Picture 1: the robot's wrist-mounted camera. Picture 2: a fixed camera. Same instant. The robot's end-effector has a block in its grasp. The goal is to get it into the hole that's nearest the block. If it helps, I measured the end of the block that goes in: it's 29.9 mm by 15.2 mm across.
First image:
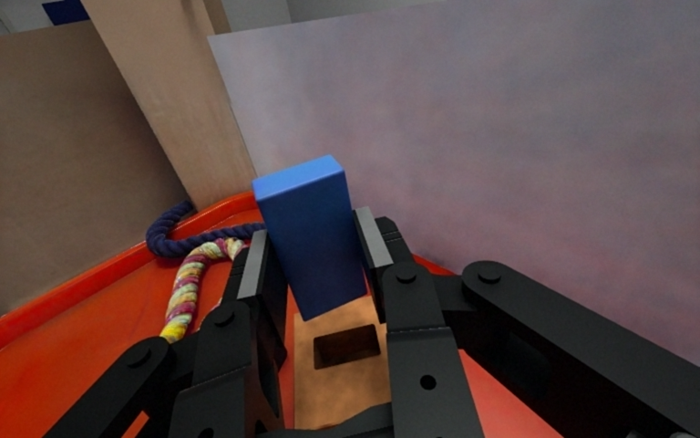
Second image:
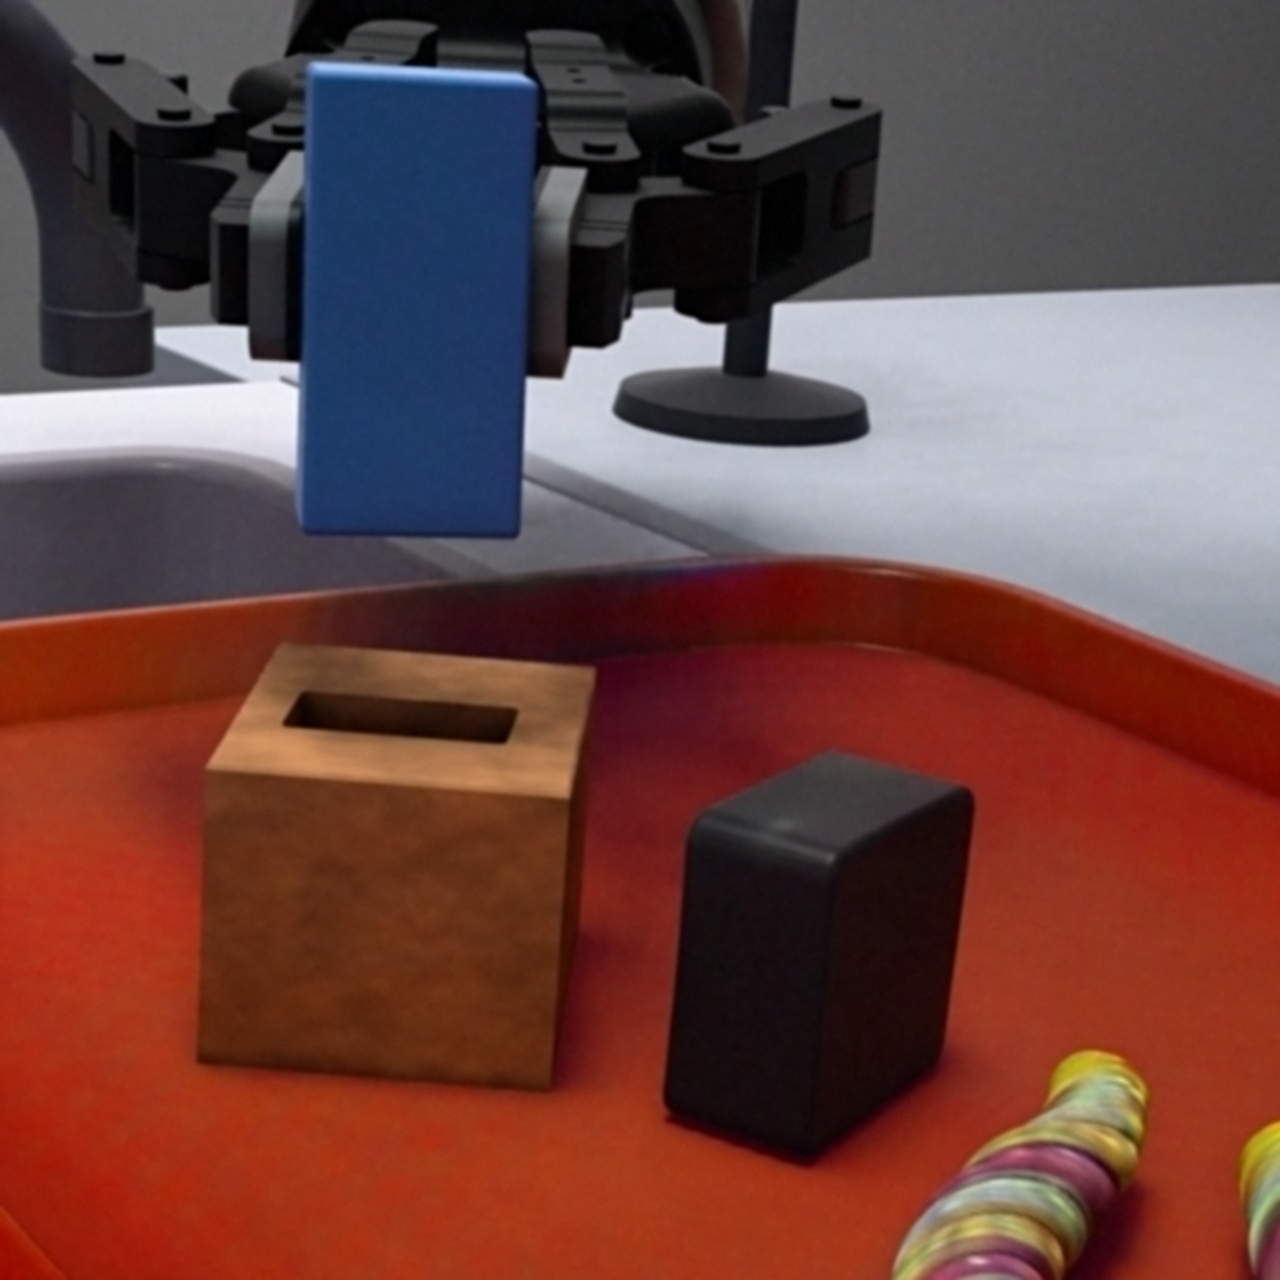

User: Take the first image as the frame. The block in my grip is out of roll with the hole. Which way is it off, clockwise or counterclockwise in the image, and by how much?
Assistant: Counterclockwise, by 13.8°.
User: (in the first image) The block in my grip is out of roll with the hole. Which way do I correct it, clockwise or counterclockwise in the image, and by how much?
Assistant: Clockwise, by 13.8°.
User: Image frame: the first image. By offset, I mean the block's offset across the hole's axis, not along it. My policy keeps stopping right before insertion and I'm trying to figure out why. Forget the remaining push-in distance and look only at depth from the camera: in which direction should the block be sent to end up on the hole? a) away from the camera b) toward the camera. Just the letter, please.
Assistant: b
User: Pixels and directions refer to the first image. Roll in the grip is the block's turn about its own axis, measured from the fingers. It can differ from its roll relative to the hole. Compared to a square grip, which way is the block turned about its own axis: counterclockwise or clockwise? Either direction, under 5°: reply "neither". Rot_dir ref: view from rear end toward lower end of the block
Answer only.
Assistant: Counterclockwise
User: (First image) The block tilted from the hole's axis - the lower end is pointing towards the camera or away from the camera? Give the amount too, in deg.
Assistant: 0.0°
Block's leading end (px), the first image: (331, 296)
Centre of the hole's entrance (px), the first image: (345, 345)
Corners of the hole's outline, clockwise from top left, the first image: (312, 338), (374, 323), (381, 354), (314, 370)
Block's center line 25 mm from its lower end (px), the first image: (318, 254)
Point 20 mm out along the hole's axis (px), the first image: (337, 320)
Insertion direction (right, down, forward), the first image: [0.18, 0.80, 0.58]
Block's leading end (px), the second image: (407, 525)
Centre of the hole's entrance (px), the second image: (402, 717)
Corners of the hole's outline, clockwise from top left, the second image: (300, 690), (519, 708), (508, 745), (280, 726)
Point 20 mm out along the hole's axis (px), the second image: (408, 580)
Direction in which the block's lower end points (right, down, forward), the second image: [-0.07, 0.96, 0.28]
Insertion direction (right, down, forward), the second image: [-0.07, 0.96, 0.28]
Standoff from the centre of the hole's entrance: 29.2 mm
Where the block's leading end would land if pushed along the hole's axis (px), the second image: (397, 729)
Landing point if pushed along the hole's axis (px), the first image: (344, 335)
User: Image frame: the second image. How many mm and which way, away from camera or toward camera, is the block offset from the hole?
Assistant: 5.6 mm toward the camera.
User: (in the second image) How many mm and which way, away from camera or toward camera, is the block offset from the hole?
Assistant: 5.6 mm toward the camera.
